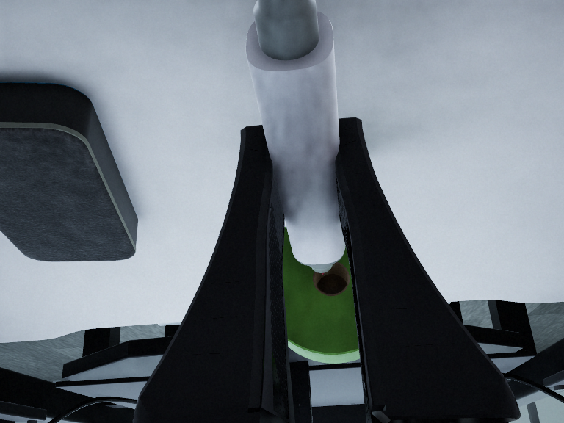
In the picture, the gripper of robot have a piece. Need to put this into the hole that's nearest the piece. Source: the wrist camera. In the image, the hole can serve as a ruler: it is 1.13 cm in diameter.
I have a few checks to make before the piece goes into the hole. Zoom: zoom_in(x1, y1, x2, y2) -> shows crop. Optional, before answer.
zoom_in(280, 230, 380, 330)
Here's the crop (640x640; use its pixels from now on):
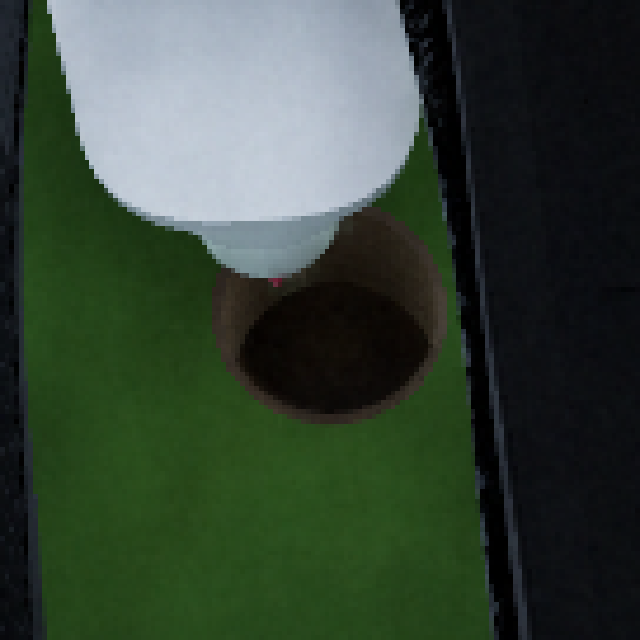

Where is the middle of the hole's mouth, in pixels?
(329, 310)

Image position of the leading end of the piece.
(277, 280)

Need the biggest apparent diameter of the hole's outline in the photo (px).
214 px

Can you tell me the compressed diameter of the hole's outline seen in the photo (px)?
203 px

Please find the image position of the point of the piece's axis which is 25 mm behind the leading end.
(244, 51)

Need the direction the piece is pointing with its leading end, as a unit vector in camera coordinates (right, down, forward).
[0.12, 0.52, 0.84]

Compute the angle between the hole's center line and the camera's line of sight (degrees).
18°

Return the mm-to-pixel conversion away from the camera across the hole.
18.1

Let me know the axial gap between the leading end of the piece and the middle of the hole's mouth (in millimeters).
1.5 mm

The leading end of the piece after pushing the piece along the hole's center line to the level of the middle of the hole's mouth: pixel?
(279, 290)

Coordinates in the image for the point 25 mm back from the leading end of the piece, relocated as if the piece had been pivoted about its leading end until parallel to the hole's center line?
(254, 111)

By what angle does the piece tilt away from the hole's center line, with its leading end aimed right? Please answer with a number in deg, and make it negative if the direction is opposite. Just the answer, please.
0

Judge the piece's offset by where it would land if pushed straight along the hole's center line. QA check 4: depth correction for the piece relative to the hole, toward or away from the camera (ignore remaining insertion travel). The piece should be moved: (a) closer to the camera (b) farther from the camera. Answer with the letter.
a

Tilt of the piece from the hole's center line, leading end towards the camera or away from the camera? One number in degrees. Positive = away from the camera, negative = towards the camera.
-7
